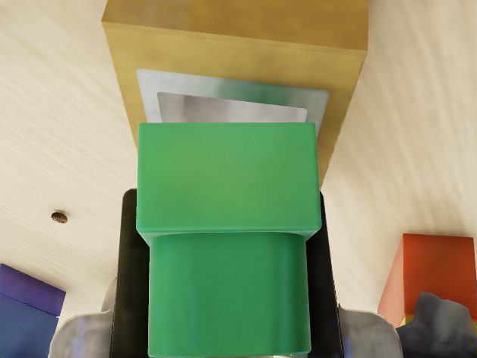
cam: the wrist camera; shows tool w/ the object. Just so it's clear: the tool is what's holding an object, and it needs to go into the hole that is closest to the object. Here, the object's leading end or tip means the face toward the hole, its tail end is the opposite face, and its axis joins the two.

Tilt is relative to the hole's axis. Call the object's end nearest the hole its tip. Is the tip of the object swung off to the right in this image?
No.
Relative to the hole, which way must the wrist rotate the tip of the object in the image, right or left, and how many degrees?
Right, 9 degrees
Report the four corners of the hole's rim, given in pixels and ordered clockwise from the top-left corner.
(156, 91), (307, 108), (280, 227), (178, 214)
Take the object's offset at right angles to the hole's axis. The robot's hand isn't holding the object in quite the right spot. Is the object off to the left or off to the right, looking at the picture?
It's off to the left.
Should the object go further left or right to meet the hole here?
right
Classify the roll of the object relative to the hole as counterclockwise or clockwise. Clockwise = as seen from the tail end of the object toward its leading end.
Clockwise
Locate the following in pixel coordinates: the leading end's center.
(223, 171)
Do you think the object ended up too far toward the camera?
Yes
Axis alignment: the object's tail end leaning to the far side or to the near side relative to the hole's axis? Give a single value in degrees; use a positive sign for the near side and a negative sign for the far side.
-13
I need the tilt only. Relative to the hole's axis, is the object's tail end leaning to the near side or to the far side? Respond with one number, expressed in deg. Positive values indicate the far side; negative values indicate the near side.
+13
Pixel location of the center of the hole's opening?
(230, 172)
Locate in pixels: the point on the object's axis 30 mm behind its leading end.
(225, 305)
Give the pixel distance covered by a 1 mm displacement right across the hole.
3.7
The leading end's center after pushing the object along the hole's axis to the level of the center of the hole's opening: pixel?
(229, 132)
